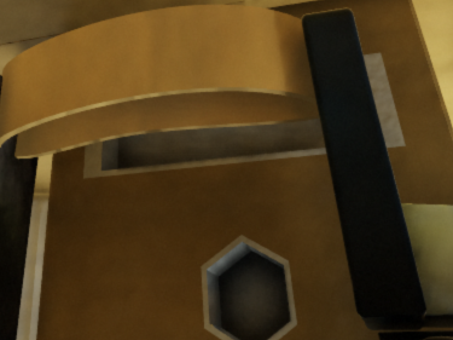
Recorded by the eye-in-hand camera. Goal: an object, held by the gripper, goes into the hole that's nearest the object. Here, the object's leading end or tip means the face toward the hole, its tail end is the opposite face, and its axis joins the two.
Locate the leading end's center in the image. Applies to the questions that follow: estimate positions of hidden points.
(160, 101)

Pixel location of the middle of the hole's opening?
(230, 116)

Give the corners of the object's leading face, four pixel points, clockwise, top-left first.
(22, 88), (311, 41), (327, 117), (14, 160)

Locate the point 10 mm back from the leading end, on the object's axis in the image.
(141, 79)

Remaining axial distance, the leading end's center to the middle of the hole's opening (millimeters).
33.2 mm

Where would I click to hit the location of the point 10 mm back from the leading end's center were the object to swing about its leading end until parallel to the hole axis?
(141, 79)

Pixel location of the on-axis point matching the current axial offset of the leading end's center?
(191, 53)

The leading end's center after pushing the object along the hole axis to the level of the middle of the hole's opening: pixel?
(206, 157)

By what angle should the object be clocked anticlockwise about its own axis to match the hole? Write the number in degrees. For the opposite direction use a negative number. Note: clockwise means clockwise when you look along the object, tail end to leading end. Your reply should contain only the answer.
-1

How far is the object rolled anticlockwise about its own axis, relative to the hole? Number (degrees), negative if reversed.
1

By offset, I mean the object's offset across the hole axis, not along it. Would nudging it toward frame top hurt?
No

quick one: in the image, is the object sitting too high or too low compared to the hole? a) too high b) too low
b

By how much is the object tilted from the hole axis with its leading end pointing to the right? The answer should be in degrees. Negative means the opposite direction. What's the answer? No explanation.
0
